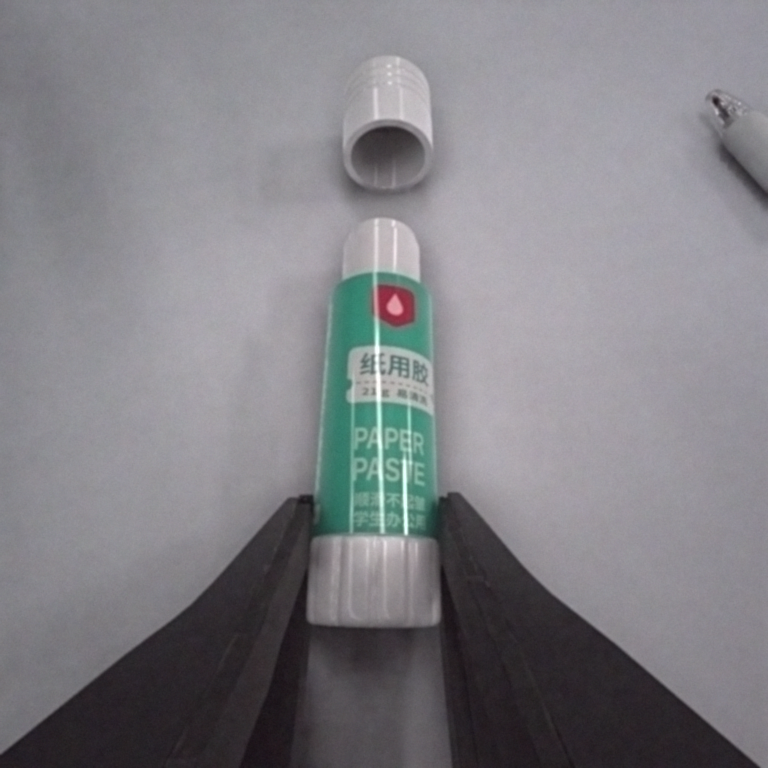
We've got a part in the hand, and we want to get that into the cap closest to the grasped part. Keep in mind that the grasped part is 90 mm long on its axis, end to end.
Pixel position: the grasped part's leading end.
(381, 241)
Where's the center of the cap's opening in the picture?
(387, 159)
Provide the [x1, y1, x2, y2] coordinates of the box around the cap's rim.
[350, 125, 425, 187]
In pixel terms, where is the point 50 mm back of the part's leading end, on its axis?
(377, 421)
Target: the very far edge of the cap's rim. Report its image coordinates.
(388, 187)
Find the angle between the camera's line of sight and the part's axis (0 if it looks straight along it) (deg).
49.1°
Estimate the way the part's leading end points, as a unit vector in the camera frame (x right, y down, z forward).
[0.02, -0.91, 0.41]
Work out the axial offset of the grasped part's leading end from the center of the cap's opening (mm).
27 mm
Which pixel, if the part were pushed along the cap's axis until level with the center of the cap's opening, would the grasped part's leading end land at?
(381, 166)
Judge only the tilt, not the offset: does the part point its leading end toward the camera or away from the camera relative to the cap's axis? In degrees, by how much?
Away, 1.4°
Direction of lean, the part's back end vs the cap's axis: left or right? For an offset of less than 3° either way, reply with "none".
none
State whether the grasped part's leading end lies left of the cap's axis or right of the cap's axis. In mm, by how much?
Left, 2 mm
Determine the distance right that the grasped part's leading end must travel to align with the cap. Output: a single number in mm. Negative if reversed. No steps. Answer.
2
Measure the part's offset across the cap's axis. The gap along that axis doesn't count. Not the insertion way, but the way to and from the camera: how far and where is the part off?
2 mm too far from the camera
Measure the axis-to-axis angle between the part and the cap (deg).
2.0°
